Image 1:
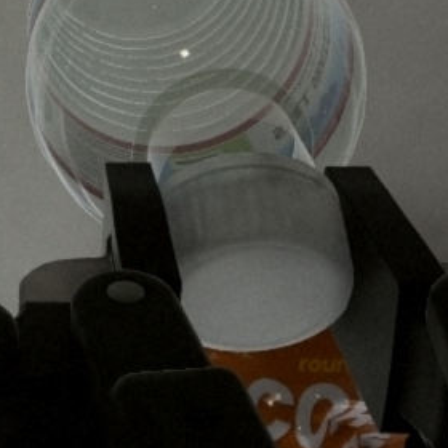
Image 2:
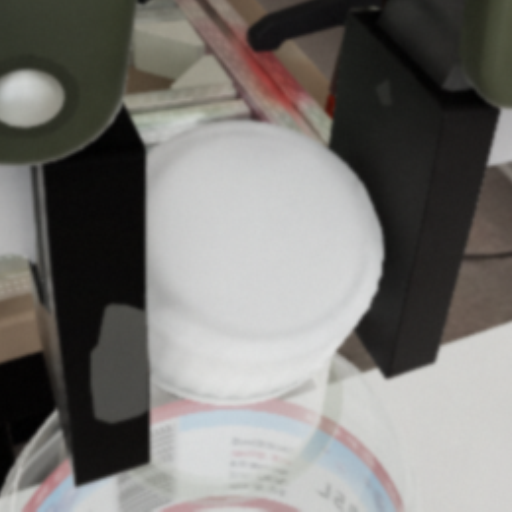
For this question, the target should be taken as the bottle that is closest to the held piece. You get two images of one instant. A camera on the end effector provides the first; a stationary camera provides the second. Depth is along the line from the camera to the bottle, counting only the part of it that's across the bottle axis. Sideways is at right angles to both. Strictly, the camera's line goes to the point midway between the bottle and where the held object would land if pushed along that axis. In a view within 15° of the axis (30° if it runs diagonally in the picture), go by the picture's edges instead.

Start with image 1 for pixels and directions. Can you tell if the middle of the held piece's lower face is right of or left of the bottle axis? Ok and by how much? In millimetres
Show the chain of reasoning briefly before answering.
Leading end at [241, 217], bottle at [223, 157]
Gap along the axis ≈ 20.7 mm
Pushed straight on, it lands at [220, 159]
Its miss has a component of 3.7 px left
Scale that way ≈ 6.2 px/mm
Offset = 3.7 / 6.2 = 0.6 mm
Answer: left, 0.6 mm

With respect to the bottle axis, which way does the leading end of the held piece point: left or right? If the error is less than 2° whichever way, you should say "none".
right

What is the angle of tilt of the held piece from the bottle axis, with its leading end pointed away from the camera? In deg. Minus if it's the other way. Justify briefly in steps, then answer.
Leading end at [241, 217]
10 mm back along its center line: [249, 273]
If it were straight, that would be at [253, 250]
The difference has a component of 24.3 px farther from the camera
At about 6.37 px/mm, that's 24.3 / 6.37 = 3.8 mm
Its tail end leans asin(3.8 / 10) = 22° that way, so its leading end points closer to the camera
Answer: -22
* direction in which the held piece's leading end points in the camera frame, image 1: [-0.01, -0.70, 0.71]
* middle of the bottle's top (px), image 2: [229, 393]
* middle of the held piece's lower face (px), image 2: [233, 281]
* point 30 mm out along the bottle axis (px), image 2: [240, 217]
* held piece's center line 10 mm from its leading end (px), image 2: [249, 246]
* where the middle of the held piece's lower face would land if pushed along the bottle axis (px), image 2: [227, 396]

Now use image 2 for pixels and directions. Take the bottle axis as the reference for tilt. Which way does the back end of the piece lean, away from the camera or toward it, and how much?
Toward the camera, 23 degrees.

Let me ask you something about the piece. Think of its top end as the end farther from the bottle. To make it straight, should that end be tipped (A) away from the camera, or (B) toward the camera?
A

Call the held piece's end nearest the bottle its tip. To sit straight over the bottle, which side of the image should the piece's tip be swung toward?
Right
